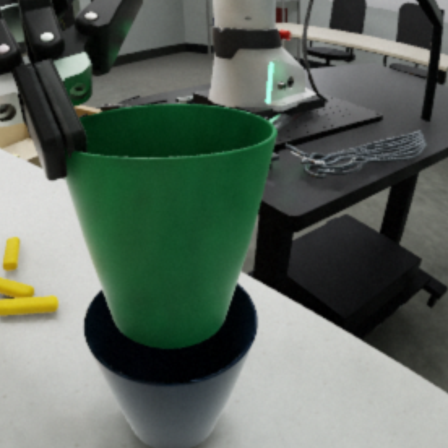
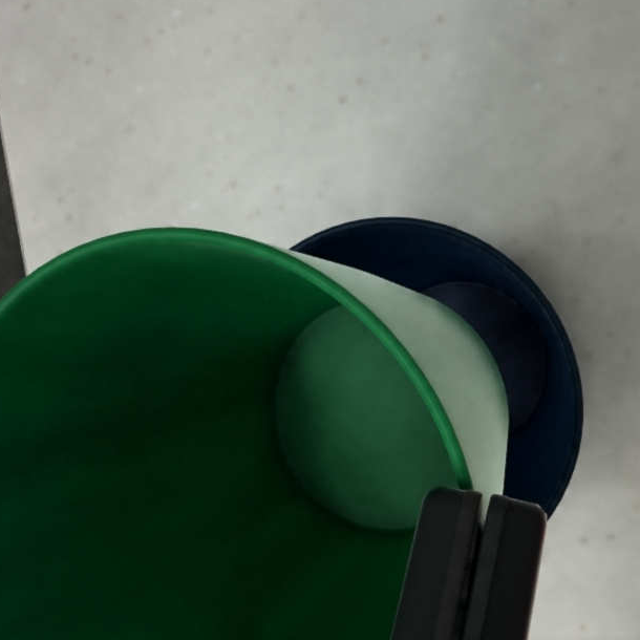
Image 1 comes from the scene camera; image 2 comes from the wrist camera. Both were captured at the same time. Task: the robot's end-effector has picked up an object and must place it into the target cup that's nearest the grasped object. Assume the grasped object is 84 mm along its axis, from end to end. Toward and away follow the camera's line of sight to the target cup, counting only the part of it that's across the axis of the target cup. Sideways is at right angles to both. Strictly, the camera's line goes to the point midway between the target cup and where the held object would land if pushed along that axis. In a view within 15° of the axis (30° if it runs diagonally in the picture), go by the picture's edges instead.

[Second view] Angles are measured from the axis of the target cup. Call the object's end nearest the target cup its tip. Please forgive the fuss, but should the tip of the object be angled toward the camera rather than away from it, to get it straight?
No
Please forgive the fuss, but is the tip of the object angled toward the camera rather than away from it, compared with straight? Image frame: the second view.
Yes
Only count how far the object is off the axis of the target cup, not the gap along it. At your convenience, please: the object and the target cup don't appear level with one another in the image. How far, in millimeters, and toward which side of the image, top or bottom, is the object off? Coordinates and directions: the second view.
Toward the bottom, 0.7 mm
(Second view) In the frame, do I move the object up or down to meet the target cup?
up
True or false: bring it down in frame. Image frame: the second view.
False
